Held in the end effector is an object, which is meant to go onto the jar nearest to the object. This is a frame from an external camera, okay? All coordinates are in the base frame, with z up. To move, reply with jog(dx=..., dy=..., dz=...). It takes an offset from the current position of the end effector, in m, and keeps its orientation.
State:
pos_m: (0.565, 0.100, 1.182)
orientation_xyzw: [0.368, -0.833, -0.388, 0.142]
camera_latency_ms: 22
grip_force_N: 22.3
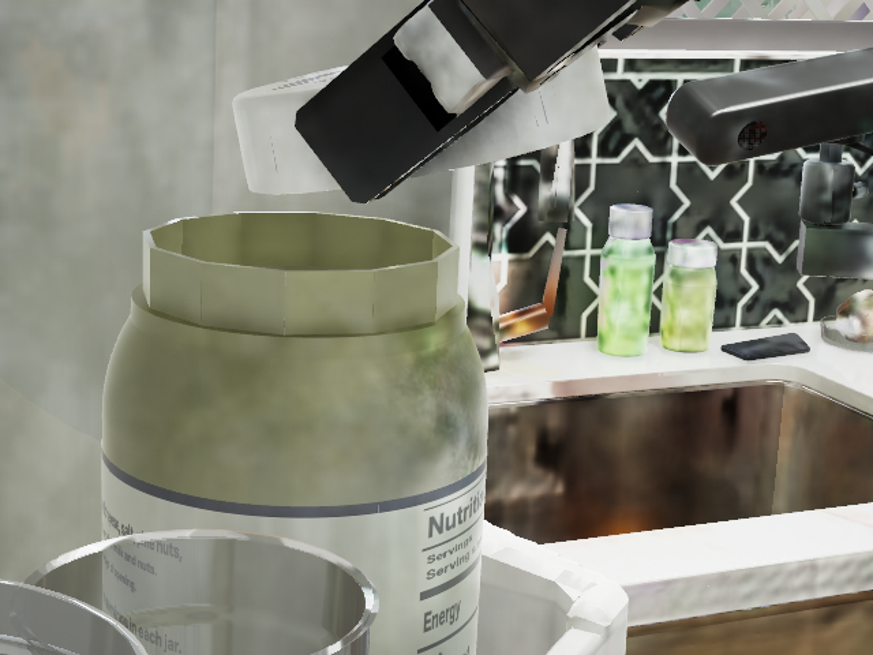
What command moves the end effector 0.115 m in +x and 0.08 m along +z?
jog(dx=0.115, dy=0.000, dz=0.080)
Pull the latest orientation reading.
[0.368, -0.833, -0.388, 0.142]
